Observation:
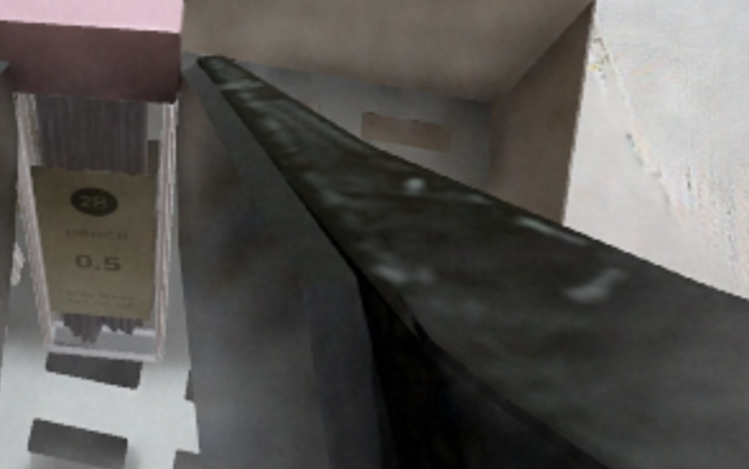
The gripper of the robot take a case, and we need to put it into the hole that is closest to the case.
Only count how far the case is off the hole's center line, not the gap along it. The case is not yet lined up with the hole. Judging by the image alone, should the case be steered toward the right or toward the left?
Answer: Toward the left
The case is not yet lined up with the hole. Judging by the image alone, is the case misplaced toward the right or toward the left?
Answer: Toward the right
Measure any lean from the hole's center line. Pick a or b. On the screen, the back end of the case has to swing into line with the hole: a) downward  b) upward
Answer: a
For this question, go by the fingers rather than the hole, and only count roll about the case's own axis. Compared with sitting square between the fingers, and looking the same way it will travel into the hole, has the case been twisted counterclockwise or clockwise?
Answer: clockwise
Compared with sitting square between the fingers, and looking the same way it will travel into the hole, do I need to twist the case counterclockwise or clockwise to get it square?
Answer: counterclockwise
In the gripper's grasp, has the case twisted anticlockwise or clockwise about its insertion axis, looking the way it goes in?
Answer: Clockwise
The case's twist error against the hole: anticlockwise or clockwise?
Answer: The twist error is anticlockwise.
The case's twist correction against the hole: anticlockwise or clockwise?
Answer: The twist correction is clockwise.
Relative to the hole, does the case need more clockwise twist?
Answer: Yes.
